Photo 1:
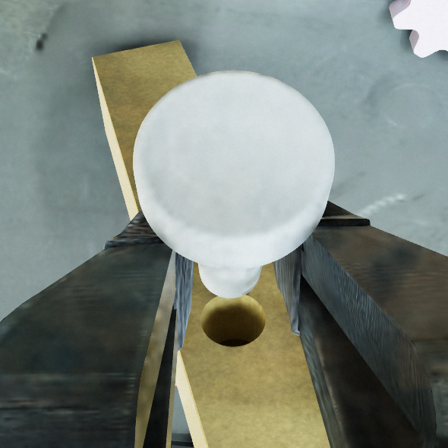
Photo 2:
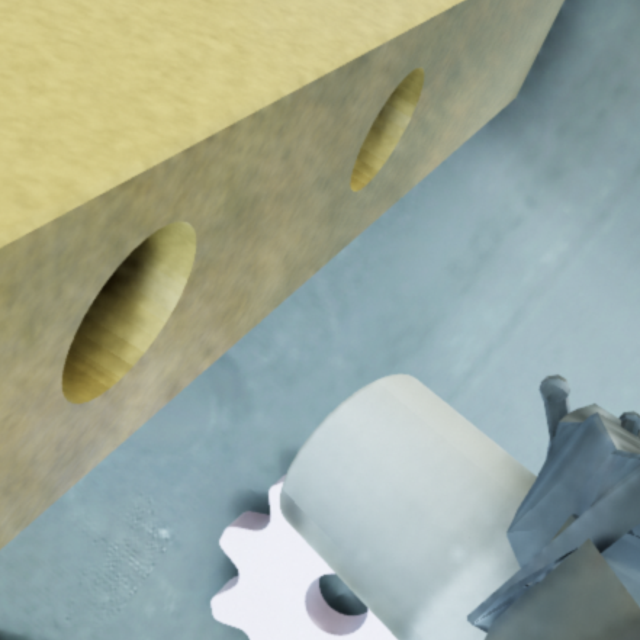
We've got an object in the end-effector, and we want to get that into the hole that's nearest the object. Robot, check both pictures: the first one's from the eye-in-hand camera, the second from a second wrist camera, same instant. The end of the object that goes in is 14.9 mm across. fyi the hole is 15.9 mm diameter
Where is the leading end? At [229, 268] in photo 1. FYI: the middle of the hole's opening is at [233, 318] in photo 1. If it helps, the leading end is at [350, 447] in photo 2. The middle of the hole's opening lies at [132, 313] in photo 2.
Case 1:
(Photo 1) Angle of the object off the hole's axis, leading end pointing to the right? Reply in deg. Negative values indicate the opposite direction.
-1.4
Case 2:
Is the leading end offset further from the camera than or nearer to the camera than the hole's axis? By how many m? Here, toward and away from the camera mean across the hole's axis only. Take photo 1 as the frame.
0.0004 m nearer
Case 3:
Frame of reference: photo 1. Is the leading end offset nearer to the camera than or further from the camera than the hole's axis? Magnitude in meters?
0.0004 m nearer
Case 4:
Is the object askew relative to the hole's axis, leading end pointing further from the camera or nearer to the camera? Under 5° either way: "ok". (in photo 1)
Further
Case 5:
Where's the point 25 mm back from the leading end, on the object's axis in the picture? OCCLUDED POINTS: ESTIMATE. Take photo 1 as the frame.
[231, 225]
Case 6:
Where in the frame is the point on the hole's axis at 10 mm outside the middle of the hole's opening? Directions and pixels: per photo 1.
[231, 293]
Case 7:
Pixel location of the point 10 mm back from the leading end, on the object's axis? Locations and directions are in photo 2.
[447, 537]
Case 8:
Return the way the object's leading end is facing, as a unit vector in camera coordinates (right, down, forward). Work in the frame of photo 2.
[-0.71, -0.58, 0.40]
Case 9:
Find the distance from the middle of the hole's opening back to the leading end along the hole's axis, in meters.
0.0193
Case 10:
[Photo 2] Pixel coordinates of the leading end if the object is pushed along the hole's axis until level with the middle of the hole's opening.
[131, 311]
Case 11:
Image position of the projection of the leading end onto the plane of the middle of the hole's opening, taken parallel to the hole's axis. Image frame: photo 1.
[232, 320]
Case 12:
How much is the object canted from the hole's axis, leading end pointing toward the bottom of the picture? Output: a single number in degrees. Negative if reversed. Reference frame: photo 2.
-10.1
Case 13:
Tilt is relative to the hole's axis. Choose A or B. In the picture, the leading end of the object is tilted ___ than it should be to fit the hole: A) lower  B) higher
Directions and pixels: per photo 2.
B
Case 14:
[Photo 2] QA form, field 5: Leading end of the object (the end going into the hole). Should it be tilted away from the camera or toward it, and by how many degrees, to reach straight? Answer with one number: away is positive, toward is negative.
-18.0°
